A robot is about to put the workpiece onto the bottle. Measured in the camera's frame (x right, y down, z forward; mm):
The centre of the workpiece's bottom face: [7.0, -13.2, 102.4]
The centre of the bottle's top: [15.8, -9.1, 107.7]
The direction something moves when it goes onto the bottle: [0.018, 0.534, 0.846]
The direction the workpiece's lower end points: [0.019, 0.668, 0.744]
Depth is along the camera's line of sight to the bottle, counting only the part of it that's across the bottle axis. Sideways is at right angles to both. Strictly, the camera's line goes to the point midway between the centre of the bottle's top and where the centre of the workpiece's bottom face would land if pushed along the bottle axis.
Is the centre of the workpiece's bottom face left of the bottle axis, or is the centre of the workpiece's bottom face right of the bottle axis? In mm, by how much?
8.7 mm left
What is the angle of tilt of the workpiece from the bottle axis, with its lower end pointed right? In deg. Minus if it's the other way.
2
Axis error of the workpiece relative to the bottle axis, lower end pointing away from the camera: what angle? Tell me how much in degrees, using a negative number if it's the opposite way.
-10
